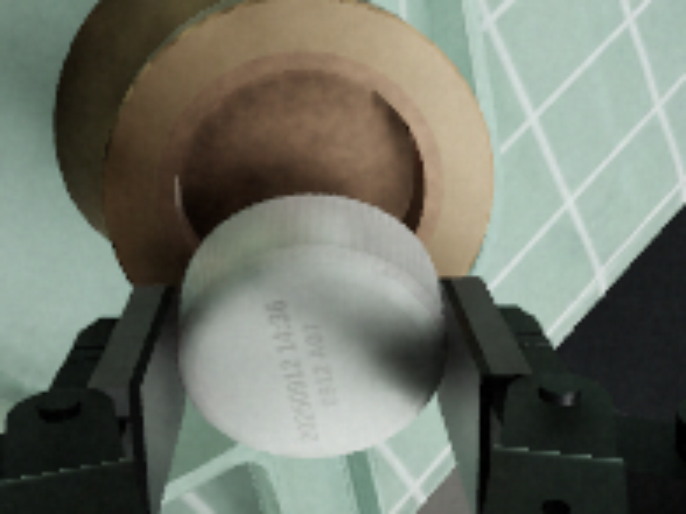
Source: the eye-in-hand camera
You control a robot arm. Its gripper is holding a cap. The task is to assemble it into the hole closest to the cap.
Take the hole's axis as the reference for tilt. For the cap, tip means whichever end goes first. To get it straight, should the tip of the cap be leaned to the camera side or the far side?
Lean it 14° to the far side.
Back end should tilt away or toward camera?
toward
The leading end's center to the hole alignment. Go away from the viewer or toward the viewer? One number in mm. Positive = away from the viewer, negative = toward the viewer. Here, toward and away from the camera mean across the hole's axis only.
-14.1
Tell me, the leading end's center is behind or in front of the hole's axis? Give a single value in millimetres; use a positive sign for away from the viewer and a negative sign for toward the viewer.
14.1
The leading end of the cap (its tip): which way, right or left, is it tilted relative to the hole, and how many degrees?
Right, 7°
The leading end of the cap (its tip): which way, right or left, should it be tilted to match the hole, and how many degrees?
Left, 7°
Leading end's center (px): (311, 299)
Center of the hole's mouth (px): (302, 193)
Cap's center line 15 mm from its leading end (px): (312, 363)
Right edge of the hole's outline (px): (423, 165)
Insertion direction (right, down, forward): [-0.11, -0.28, 0.96]
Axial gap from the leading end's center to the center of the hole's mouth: 12.1 mm
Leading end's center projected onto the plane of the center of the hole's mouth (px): (305, 271)
